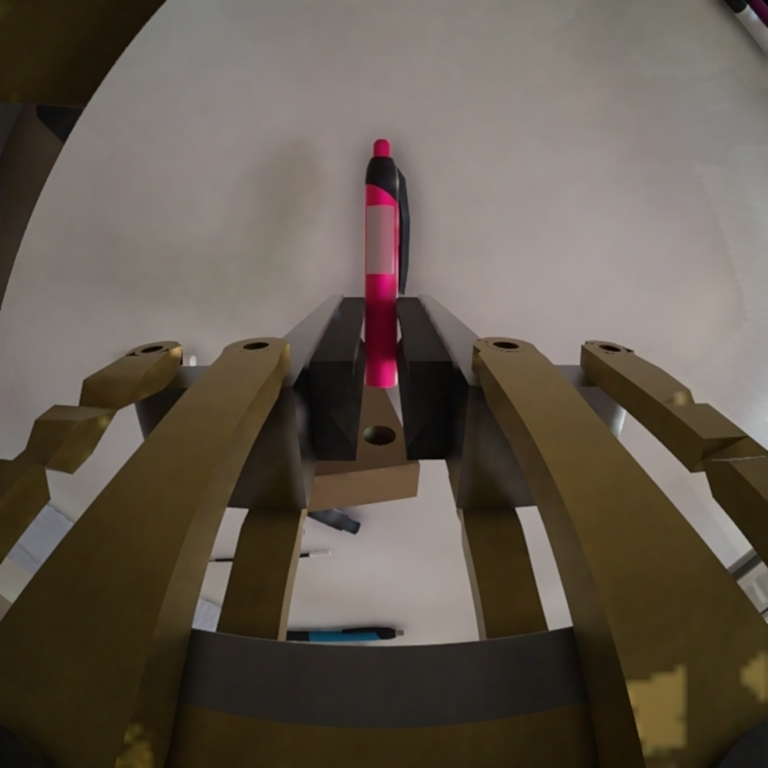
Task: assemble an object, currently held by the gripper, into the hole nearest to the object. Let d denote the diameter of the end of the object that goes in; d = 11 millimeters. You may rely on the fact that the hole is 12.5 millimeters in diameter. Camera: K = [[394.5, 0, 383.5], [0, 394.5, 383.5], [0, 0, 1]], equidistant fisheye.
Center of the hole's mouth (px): (379, 435)
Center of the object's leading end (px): (380, 383)
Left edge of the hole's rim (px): (362, 434)
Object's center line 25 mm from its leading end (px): (381, 310)
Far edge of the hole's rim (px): (379, 425)
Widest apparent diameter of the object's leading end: 32 px
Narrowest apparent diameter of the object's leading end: 8 px
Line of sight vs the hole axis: 53.3 degrees
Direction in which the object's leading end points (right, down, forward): [0.00, 0.97, 0.25]
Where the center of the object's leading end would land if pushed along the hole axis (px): (379, 435)
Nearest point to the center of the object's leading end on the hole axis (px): (380, 382)
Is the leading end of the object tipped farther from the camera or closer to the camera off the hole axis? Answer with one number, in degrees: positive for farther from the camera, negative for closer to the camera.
-15.0
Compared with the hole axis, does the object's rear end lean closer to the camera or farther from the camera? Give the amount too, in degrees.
15.0 degrees farther
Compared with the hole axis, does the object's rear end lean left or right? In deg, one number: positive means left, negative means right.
1.0
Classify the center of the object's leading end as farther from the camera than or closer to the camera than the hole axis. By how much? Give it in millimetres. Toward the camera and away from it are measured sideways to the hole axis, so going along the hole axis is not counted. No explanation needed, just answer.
0 mm
